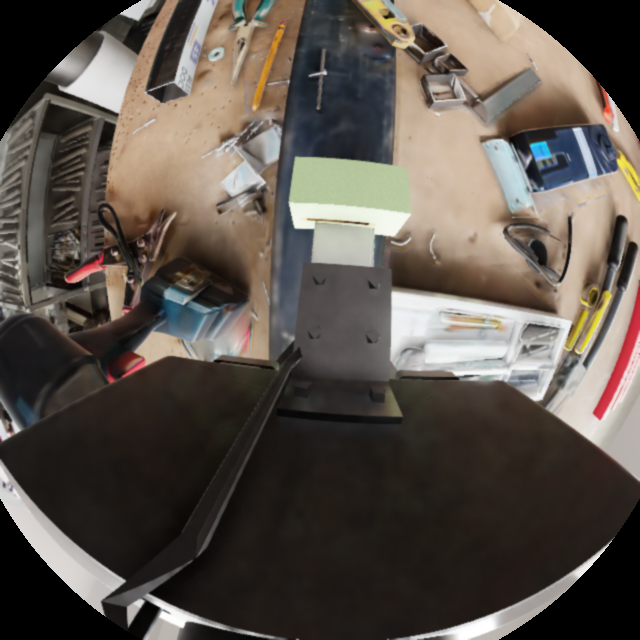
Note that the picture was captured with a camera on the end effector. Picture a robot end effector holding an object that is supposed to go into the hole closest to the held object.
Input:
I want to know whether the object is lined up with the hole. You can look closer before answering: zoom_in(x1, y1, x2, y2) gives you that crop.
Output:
zoom_in(260, 160, 380, 280)
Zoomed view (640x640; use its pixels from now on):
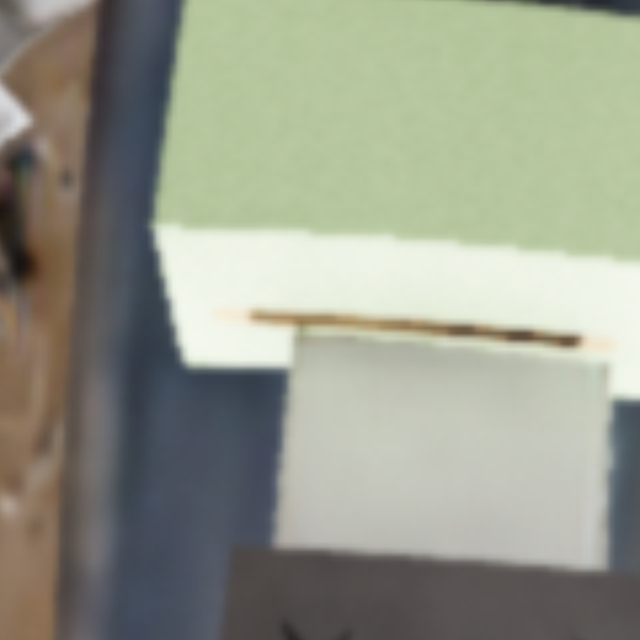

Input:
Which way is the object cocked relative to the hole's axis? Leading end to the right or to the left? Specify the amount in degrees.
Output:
0°

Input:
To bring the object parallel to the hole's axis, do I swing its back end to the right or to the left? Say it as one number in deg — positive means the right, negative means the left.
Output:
0

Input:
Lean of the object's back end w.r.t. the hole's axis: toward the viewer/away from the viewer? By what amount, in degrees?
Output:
away, 2°

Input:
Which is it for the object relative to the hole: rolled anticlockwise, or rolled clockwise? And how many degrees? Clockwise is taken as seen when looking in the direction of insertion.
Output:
anticlockwise, 3°

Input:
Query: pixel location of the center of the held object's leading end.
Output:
[452, 342]

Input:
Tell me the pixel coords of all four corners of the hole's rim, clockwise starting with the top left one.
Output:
[247, 310], [583, 336], [578, 347], [249, 322]

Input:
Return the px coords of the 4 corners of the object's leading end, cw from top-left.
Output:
[292, 330], [611, 352], [608, 358], [293, 337]

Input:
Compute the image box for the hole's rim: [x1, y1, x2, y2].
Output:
[247, 310, 583, 347]

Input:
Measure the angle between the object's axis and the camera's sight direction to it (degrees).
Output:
67°

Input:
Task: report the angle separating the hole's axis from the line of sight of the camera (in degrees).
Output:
64°

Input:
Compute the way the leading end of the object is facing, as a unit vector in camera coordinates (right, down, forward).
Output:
[0.07, -1.00, 0.02]

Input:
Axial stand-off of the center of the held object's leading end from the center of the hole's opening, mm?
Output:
1 mm

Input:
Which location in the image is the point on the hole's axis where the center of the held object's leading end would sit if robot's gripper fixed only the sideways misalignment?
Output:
[415, 334]

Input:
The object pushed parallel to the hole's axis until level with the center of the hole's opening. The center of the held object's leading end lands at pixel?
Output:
[452, 334]
